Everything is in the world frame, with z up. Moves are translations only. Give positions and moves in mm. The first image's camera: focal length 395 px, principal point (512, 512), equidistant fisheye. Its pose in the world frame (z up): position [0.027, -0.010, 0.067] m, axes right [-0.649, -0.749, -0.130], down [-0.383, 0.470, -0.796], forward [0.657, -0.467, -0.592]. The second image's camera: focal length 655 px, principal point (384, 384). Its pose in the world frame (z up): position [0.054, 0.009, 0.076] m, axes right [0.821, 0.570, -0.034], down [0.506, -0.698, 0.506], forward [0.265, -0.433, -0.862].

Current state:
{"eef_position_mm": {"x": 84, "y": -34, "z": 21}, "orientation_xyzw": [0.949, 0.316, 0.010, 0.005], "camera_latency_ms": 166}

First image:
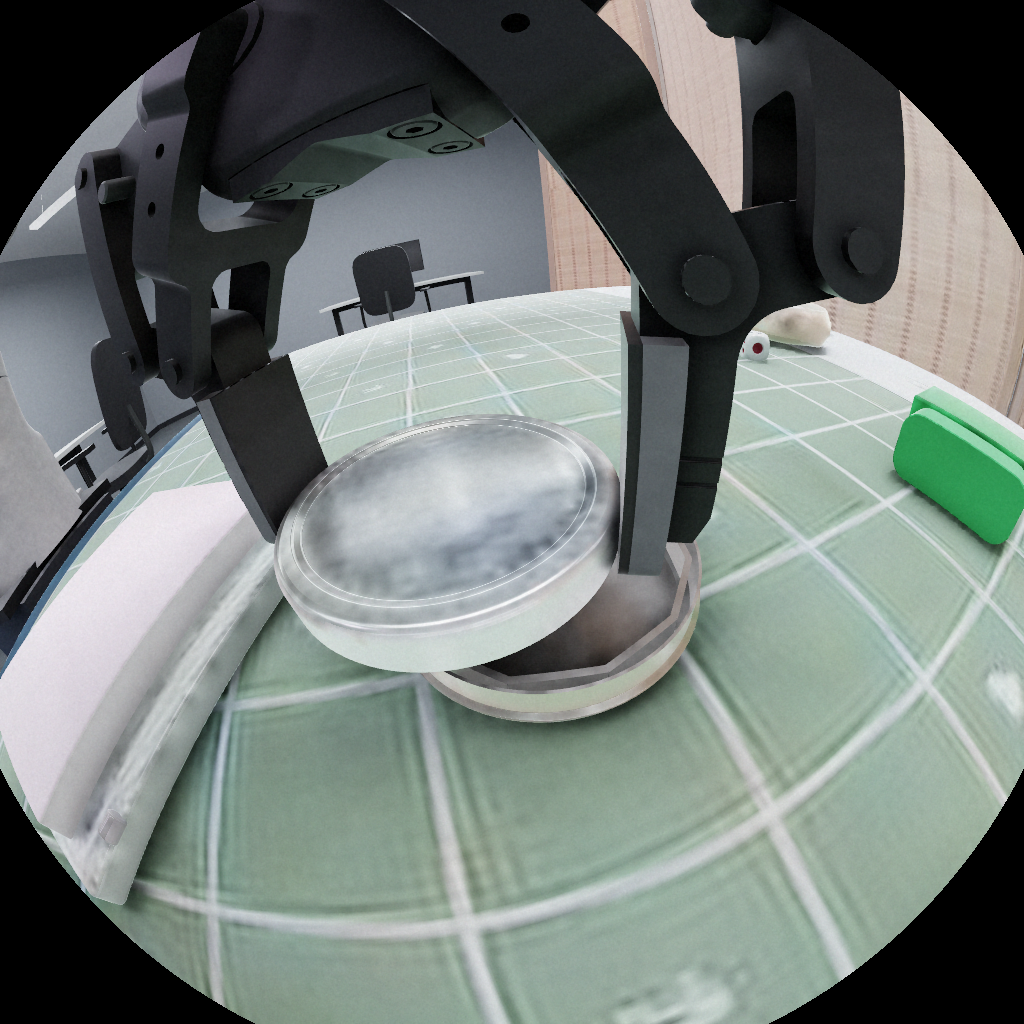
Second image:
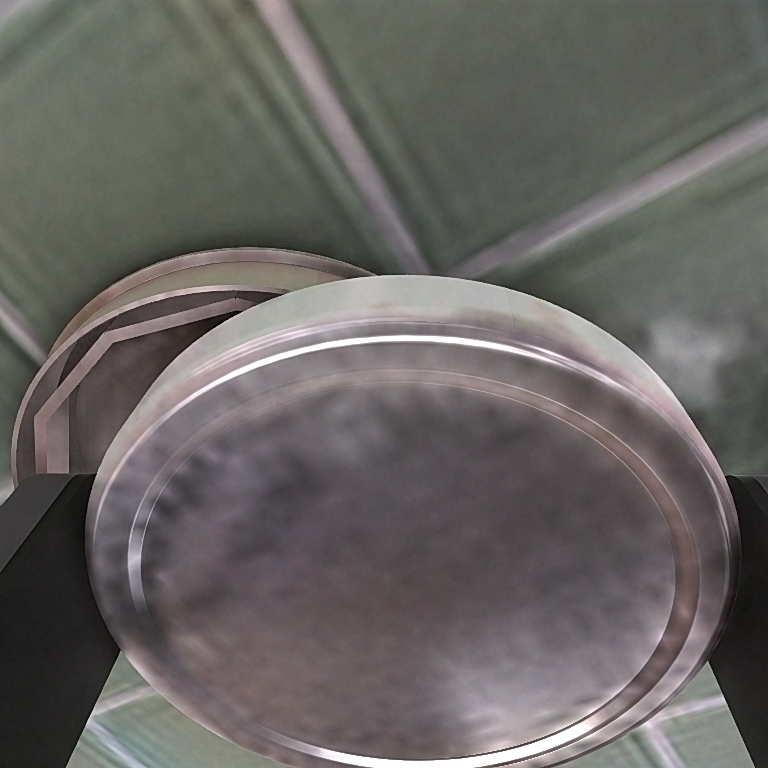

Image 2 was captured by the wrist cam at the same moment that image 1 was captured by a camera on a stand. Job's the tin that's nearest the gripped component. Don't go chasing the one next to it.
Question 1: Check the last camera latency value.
166 ms
